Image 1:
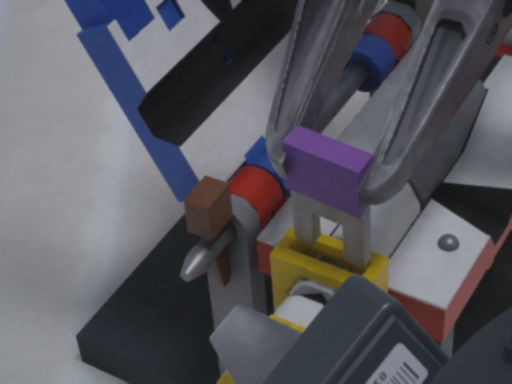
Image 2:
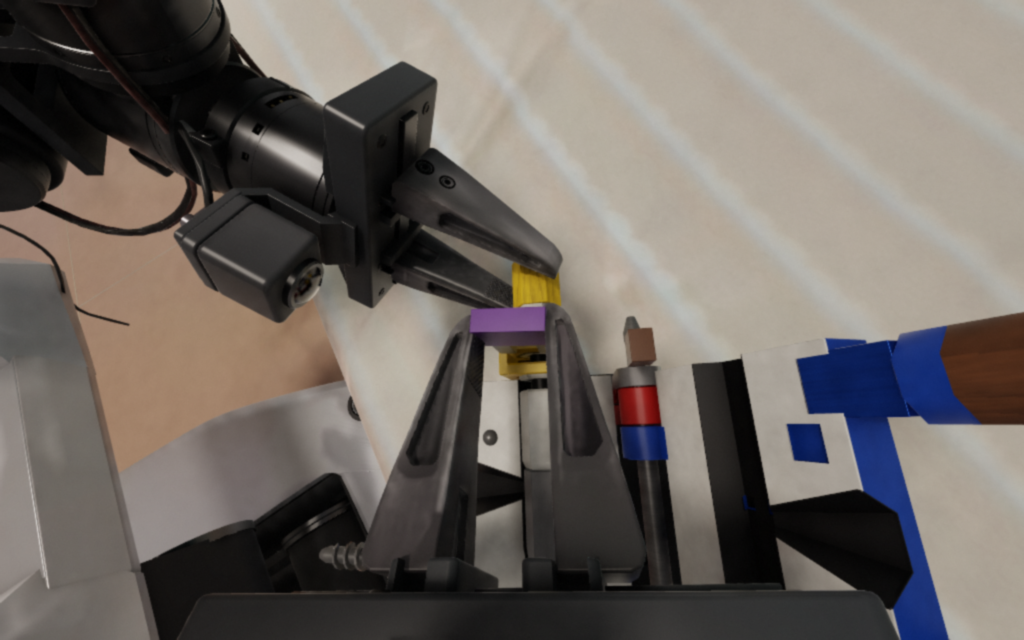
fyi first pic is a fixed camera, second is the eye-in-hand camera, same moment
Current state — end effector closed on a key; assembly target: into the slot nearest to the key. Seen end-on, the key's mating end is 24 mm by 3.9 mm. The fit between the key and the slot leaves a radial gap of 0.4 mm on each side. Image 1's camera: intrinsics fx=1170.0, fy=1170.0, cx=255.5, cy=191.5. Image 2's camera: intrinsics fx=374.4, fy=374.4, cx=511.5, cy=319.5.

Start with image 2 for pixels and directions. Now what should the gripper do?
Tilt the key's back end 4 degrees toward the bottom of the picture, pivoting on its lower end. Twist it 3 degrees anticlockwise, as seen from its back end. Shift the key 2.0 mm to the right and 1.7 mm toward the bottom of the picture. Then push it straight in.
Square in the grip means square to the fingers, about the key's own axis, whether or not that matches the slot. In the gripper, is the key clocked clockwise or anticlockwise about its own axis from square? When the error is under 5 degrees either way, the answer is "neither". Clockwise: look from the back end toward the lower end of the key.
Clockwise
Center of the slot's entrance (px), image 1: (329, 254)
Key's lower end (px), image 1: (332, 252)
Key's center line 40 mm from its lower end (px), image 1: (327, 154)
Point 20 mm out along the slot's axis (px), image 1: (328, 205)
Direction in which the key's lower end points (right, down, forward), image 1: [0.08, 0.69, 0.72]
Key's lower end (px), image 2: (529, 350)
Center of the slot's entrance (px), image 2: (535, 355)
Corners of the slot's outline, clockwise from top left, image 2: (506, 350), (564, 346), (565, 361), (507, 364)
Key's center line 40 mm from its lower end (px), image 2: (508, 321)
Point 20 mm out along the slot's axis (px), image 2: (528, 347)
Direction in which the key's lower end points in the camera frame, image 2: [0.21, 0.30, 0.93]
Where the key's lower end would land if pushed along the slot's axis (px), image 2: (531, 351)
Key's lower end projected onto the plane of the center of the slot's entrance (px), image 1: (332, 260)
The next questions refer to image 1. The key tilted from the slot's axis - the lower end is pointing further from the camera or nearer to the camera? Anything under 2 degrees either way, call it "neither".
Further
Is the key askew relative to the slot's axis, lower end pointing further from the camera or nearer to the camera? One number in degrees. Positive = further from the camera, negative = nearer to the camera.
4
